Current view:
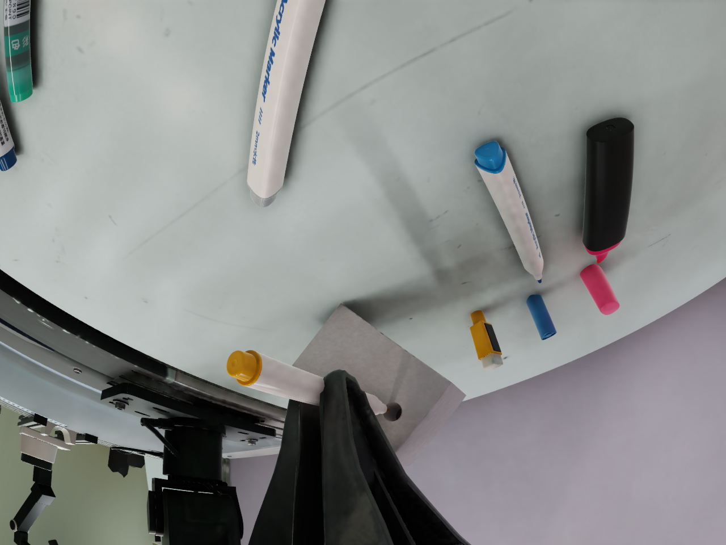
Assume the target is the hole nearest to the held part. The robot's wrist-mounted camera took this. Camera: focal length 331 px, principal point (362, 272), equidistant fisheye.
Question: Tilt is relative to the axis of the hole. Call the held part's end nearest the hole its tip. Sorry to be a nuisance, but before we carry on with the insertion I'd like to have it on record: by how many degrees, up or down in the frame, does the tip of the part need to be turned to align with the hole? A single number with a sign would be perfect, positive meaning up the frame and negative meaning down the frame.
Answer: -3°
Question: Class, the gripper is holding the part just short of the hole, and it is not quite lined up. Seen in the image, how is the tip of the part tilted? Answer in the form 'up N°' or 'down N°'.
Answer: up 3°
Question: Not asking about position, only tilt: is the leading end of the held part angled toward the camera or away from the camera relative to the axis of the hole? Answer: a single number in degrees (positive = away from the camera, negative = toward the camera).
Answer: 2
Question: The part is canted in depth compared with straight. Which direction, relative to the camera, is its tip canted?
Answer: Away from the camera
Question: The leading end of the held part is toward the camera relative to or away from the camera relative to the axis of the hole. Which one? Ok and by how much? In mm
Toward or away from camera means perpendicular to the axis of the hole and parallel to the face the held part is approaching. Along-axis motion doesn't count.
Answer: Away, 2.3 mm
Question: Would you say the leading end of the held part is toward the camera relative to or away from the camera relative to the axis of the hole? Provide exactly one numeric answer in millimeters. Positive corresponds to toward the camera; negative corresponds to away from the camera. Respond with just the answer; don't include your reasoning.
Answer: -2.3
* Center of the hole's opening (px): (392, 411)
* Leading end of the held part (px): (387, 409)
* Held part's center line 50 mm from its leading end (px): (324, 392)
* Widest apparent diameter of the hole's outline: 20 px
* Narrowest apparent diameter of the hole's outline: 18 px
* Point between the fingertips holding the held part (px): (340, 390)
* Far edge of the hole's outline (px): (383, 408)
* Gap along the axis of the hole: 0.6 mm
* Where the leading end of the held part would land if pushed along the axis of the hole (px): (388, 410)
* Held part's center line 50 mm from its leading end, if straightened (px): (324, 384)
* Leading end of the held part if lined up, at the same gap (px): (391, 411)
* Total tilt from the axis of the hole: 3 degrees
